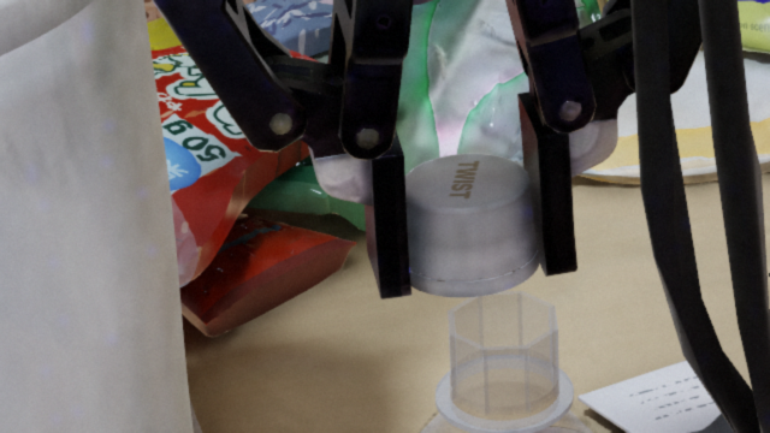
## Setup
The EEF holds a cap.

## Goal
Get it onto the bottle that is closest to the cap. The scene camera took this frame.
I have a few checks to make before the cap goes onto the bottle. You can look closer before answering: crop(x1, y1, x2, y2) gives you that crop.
crop(290, 93, 630, 433)
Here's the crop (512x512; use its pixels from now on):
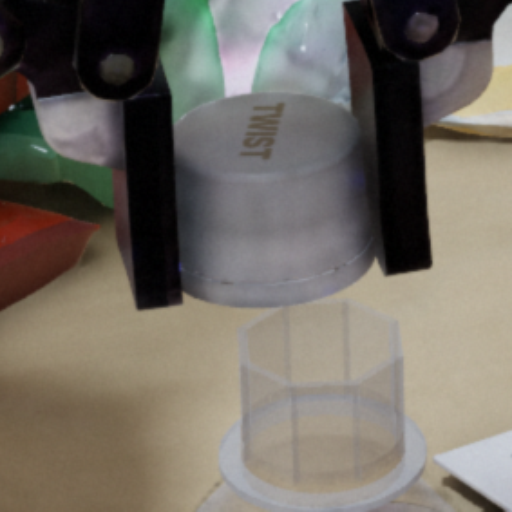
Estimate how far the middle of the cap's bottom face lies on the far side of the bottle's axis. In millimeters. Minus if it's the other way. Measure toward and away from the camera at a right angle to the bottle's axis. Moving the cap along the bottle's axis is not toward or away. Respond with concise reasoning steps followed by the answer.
Bottom at (270,258), bottle at (319,341)
Gap along the axis ≈ 13.8 mm
Pushed straight on, it lands at (273,334)
Its miss has a component of 8.5 px away from the camera
Scale that way ≈ 3.48 px/mm
Offset = 8.5 / 3.48 = 2.4 mm
So: 2.4
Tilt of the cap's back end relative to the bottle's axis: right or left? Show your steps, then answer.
Bottom at (270,258)
20 mm back along its center line: (261,140)
If it were straight, that would be at (266,143)
The difference has a component of 5.0 px left
At about 6.67 px/mm, that's 5.0 / 6.67 = 0.7 mm
Its back end leans asin(0.7 / 20) = 2° that way, so its bottom points right
So: Left
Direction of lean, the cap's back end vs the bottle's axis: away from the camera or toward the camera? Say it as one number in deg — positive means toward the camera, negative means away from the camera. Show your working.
If it were straight, the cap would be seen about 59° from end-on
It's seen about 62° from end-on
Its back end leans 62 - 59 = 3° away from the camera, so its bottom points toward the camera
So: -3
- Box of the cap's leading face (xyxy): [166, 209, 375, 308]
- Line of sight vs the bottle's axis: 58°
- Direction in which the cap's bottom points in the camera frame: [0.08, 0.89, 0.45]
